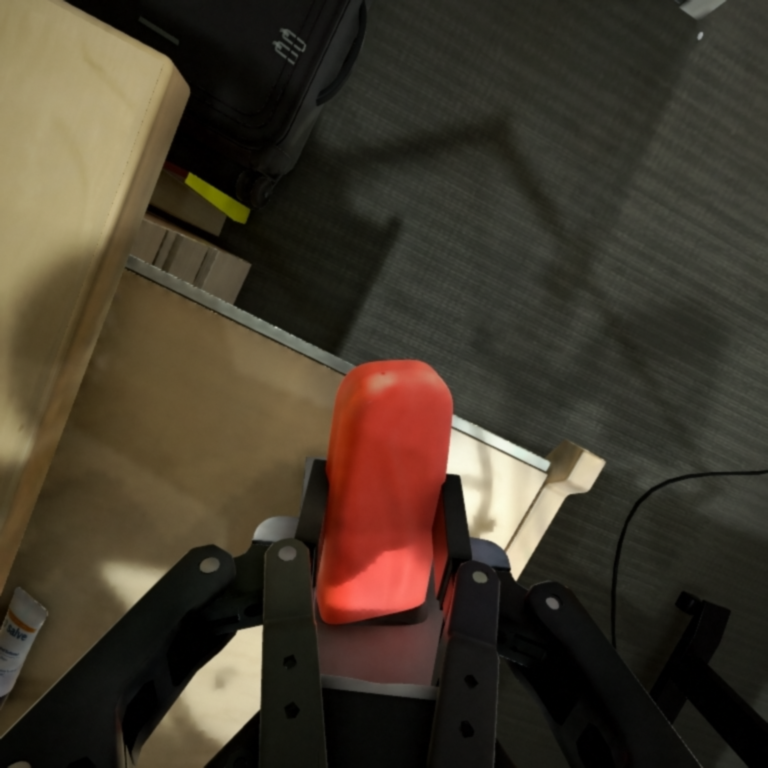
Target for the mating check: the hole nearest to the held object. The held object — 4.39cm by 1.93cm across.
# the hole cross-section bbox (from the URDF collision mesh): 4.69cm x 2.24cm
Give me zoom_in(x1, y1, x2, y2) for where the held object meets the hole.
zoom_in(200, 298, 670, 768)
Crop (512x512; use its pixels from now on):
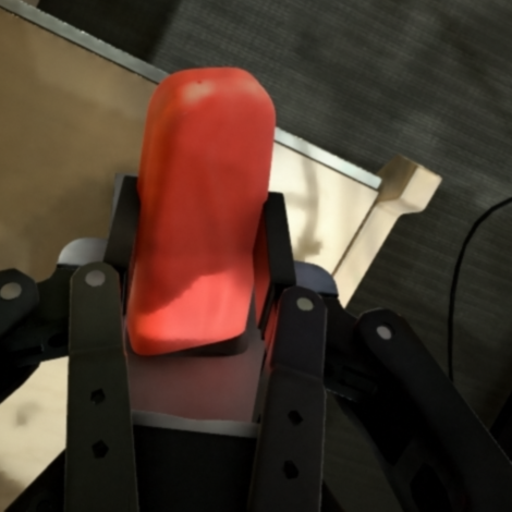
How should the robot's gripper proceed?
Twist the held object 13 degrees clockwise, as seen from its tail end. Then push it straight in.
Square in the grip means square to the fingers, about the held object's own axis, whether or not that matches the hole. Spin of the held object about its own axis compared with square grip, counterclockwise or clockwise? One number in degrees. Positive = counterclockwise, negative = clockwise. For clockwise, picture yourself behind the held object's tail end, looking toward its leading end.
19
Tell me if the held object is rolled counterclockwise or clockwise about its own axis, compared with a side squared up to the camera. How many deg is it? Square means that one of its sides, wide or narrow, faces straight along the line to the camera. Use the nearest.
counterclockwise, 22 degrees
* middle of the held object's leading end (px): (186,324)
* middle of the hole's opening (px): (186,329)
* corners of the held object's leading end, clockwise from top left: (124,314), (232,293), (249,335), (133,361)
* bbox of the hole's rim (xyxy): [123, 304, 248, 357]
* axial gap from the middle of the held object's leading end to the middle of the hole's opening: 3 mm
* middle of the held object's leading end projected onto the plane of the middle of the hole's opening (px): (186,329)
